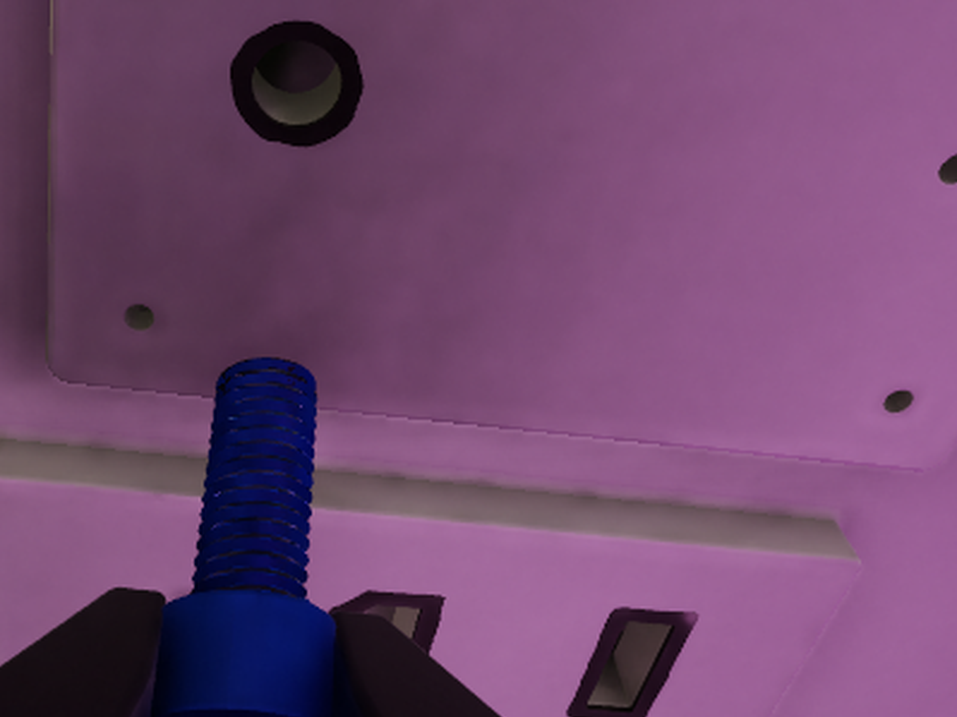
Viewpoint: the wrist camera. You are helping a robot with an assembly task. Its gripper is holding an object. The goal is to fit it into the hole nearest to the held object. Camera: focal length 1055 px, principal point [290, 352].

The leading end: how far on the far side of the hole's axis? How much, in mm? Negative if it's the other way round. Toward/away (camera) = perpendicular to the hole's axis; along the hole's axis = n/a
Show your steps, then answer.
Leading end at [267, 385], hole at [296, 85]
Gap along the axis ≈ 30.1 mm
Pushed straight in, it lands at [269, 217]
Its miss has a component of 131.5 px away from the camera
Scale that way ≈ 9.19 px/mm
Offset = 131.5 / 9.19 = 14.3 mm
Final answer: 14.3

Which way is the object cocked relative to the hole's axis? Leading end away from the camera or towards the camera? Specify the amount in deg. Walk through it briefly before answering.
If it were straight, the object would be seen about 36° from end-on
It's seen about 57° from end-on
Its back end leans 57 - 36 = 21° away from the camera, so its leading end points towards the camera
Final answer: Towards, 21°

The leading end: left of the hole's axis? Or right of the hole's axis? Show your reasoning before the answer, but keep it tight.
Leading end at [267, 385], hole at [296, 85]
Gap along the axis ≈ 30.1 mm
Pushed straight in, it lands at [269, 217]
Its miss has a component of 29.5 px left
Scale that way ≈ 9.85 px/mm
Offset = 29.5 / 9.85 = 3.0 mm
Final answer: Left

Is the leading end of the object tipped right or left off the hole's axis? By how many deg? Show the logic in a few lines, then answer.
Leading end at [267, 385]
20 mm back along its center line: [252, 621]
If it were straight, that would be at [264, 563]
The difference has a component of 14.7 px left
At about 14.61 px/mm, that's 14.7 / 14.61 = 1.0 mm
Its back end leans asin(1.0 / 20) = 3° that way, so its leading end points right
Final answer: Right, 3°

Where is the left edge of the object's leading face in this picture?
[215, 383]

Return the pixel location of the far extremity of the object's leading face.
[269, 412]

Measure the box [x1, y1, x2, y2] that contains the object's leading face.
[216, 356, 317, 411]

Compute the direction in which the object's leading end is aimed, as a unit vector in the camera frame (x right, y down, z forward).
[0.04, -0.82, 0.57]

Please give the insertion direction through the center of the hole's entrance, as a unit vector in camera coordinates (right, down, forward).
[-0.01, -0.56, 0.83]

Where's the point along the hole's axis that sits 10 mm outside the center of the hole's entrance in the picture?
[298, 124]

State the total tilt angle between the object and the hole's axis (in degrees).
21°
